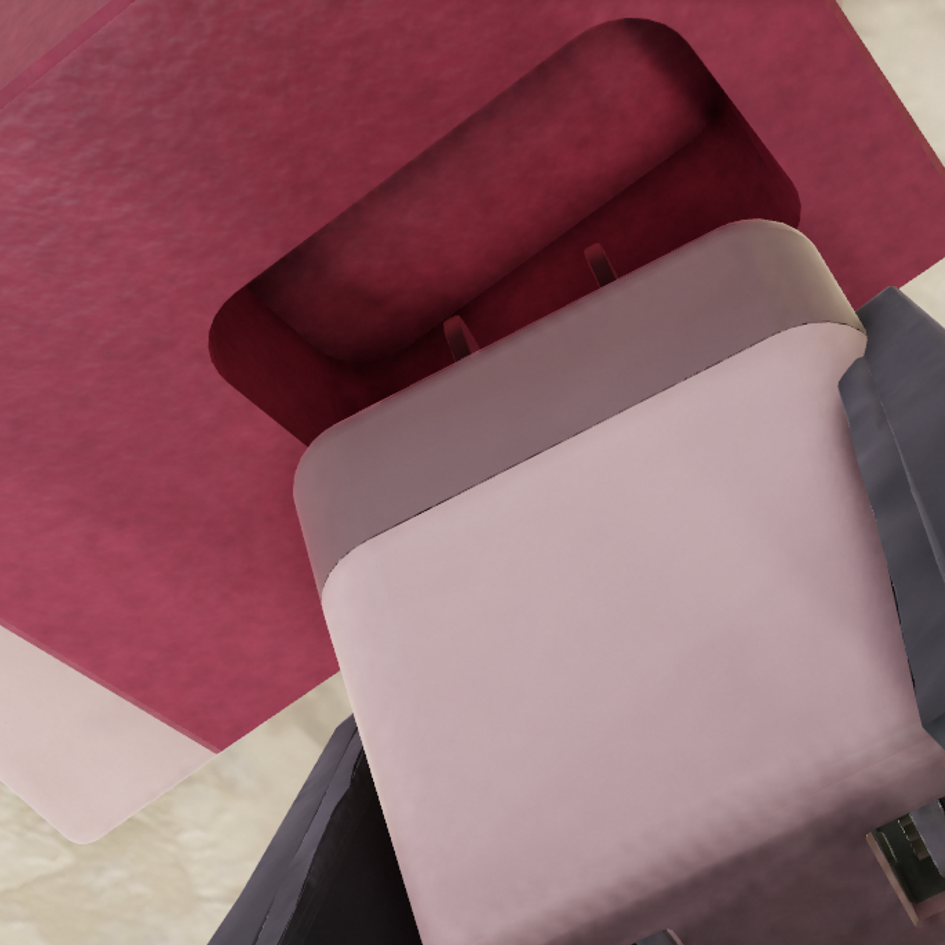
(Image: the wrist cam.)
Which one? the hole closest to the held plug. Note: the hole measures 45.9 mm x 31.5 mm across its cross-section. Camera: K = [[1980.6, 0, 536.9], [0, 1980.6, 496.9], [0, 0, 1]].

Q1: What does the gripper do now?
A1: Turn the held plug 11 deg counterclockwise, as seen from its back end. Then push it straight in.
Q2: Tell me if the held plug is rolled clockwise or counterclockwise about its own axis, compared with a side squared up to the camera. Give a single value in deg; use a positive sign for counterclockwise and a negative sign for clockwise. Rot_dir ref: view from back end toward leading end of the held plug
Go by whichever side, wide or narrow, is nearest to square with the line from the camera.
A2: 5
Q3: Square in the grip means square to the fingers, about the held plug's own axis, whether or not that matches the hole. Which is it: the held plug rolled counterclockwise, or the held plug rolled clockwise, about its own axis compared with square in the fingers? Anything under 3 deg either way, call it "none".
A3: Clockwise
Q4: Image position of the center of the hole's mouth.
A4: (511, 281)
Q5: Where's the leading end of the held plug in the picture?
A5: (528, 295)
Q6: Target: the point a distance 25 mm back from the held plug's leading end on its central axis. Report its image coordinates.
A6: (618, 507)
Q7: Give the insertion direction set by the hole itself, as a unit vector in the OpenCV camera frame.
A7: [-0.28, -0.69, 0.67]
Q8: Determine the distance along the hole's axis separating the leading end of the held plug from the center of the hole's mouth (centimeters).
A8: 0.28 cm
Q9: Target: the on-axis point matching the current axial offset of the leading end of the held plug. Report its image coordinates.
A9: (520, 302)
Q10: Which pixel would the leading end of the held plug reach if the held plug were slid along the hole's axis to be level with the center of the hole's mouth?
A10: (519, 275)
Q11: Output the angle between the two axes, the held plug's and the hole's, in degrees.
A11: 1 deg
